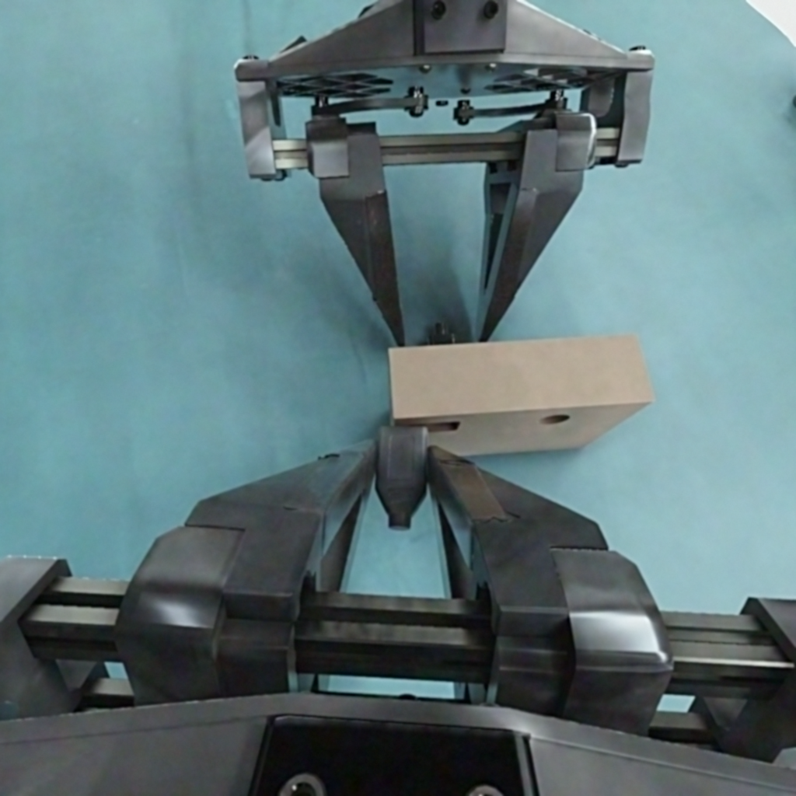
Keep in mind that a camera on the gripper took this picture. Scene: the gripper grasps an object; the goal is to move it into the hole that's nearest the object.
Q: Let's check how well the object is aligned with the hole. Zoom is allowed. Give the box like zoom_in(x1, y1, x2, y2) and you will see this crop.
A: zoom_in(320, 390, 520, 590)
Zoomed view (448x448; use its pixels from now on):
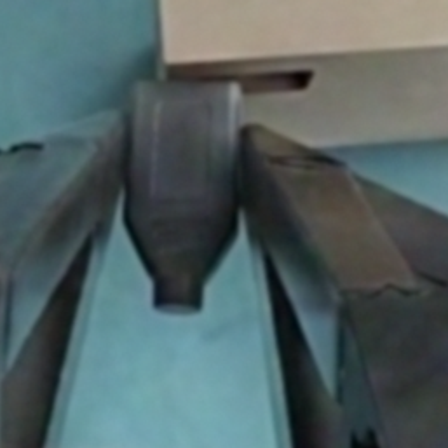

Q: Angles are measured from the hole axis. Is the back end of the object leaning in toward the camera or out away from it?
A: toward

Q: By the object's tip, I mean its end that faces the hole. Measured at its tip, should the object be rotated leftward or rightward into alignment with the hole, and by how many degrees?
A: Leftward, 6°

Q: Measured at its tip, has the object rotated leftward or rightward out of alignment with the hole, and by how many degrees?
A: Rightward, 6°

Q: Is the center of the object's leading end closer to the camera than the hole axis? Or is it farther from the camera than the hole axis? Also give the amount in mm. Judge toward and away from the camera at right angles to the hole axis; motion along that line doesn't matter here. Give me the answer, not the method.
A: 4.4 mm closer

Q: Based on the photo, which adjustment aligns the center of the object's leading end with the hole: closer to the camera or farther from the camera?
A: Farther

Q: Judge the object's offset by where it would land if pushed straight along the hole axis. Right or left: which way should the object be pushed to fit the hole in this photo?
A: It should be pushed to the right.

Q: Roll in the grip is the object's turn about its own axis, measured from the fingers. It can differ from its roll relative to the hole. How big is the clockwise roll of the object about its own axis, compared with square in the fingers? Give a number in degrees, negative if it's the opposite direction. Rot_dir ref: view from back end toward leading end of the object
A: -6

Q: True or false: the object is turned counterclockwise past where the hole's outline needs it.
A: True

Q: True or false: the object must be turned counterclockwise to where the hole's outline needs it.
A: False

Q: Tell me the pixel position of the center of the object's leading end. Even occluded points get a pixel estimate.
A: [187, 90]

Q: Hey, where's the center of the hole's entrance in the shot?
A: [253, 84]

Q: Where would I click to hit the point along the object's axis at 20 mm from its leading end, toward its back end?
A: [182, 210]

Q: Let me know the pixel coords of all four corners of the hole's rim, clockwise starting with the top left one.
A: [196, 77], [316, 69], [306, 90], [194, 97]

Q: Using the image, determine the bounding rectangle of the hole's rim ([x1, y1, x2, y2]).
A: [194, 69, 316, 97]

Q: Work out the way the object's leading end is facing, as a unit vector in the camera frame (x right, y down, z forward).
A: [0.05, -0.89, 0.46]

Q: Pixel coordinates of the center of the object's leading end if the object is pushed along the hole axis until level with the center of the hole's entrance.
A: [186, 82]

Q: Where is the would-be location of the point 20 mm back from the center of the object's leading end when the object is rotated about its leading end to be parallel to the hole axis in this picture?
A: [197, 213]
